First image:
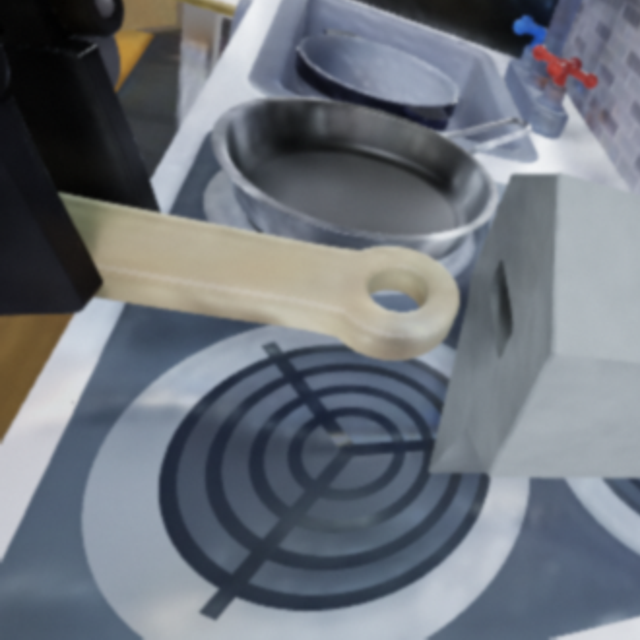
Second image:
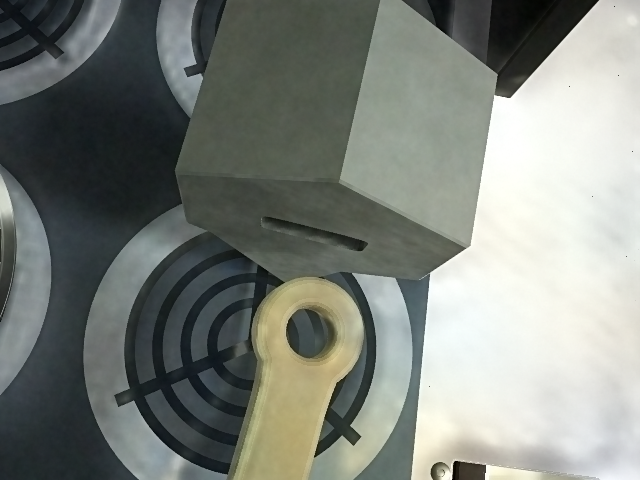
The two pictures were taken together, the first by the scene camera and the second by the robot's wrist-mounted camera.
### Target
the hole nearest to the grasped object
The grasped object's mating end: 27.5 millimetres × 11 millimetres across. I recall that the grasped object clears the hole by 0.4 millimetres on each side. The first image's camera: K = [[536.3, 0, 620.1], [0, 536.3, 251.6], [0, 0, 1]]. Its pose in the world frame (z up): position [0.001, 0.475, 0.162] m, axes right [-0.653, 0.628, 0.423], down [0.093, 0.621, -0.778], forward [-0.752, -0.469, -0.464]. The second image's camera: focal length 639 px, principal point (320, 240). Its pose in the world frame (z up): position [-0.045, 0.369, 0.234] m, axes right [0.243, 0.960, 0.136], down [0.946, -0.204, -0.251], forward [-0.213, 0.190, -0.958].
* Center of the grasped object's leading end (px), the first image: (456, 312)
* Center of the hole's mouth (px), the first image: (500, 306)
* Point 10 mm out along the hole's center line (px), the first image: (461, 300)
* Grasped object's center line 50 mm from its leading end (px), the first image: (208, 270)
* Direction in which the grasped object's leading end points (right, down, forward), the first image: [0.89, 0.22, 0.40]
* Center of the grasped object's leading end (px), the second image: (323, 281)
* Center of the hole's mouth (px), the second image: (313, 234)
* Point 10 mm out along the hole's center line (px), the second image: (305, 270)
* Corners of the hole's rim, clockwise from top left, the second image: (262, 214), (370, 241), (360, 252), (259, 227)
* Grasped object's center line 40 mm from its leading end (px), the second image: (276, 437)
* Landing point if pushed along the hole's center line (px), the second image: (332, 238)
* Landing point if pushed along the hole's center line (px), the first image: (502, 318)

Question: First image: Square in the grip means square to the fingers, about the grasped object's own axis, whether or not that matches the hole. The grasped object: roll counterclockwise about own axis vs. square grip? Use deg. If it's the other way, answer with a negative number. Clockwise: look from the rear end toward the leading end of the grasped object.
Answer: -6.4

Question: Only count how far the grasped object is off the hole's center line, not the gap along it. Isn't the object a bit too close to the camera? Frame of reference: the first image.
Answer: Yes

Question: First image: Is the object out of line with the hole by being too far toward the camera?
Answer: Yes

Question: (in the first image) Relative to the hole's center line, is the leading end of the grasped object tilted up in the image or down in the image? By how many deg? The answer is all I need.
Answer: Down, 1.4 degrees

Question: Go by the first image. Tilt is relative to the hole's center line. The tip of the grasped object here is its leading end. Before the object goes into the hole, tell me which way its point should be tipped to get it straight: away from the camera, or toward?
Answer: Away

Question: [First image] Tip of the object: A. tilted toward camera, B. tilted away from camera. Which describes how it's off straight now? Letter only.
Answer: A

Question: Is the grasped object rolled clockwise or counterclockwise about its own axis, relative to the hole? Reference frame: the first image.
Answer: Clockwise
